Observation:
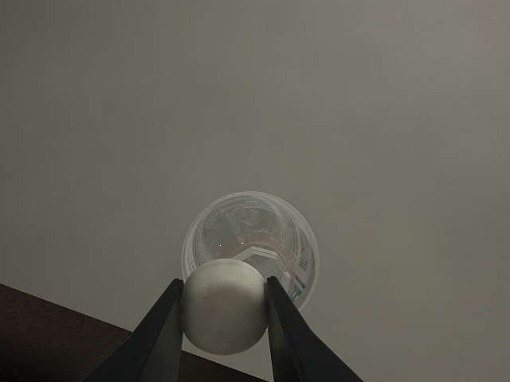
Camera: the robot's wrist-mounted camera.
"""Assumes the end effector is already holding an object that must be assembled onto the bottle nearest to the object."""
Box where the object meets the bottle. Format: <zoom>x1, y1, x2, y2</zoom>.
<zoom>110, 122, 370, 382</zoom>
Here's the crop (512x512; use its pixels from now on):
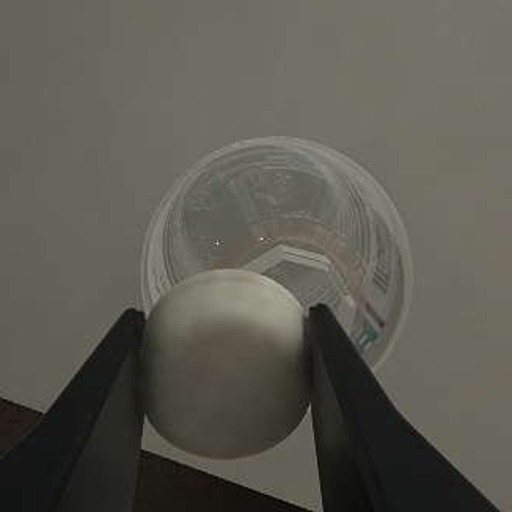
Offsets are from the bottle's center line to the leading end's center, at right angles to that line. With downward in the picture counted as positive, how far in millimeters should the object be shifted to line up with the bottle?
-3.1 mm
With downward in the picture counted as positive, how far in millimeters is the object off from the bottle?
+3.1 mm
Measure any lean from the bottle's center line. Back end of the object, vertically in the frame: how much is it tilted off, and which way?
17°, down
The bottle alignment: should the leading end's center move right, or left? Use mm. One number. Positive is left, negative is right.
-11.4
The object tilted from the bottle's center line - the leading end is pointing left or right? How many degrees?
0°
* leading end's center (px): [227, 346]
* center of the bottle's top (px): [292, 316]
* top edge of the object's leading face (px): [227, 268]
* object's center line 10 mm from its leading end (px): [226, 380]
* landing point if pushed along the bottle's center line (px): [227, 335]
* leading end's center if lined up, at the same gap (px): [295, 326]
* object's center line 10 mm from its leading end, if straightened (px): [227, 362]
